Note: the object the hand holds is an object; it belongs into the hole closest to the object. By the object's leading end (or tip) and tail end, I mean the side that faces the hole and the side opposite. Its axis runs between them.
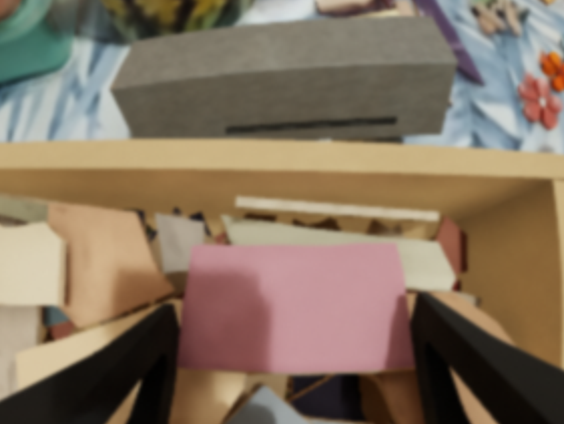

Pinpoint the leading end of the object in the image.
(294, 246)

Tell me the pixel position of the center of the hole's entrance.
(310, 124)

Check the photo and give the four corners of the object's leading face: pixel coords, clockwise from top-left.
(192, 244), (396, 240), (394, 246), (194, 249)

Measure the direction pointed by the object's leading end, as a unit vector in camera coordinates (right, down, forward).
[0.01, -0.79, 0.61]

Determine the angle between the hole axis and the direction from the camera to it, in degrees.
42

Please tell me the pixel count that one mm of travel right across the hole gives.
2.5

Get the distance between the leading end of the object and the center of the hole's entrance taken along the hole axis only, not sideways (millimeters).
52.7

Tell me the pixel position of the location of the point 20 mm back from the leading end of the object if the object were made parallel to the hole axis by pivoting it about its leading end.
(294, 302)

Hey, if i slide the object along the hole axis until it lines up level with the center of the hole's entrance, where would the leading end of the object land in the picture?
(292, 134)

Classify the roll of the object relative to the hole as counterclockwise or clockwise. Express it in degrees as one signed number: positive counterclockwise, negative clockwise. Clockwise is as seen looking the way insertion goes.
-4

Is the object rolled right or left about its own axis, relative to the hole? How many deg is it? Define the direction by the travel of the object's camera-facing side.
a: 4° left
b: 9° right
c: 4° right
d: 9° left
c

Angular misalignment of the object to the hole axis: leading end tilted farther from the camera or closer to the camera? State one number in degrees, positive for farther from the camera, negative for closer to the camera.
-1

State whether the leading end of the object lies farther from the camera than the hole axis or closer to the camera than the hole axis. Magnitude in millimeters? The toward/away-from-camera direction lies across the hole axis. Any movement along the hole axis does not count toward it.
5.2 mm farther

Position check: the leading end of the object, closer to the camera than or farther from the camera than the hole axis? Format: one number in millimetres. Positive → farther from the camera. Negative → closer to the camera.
+5.2
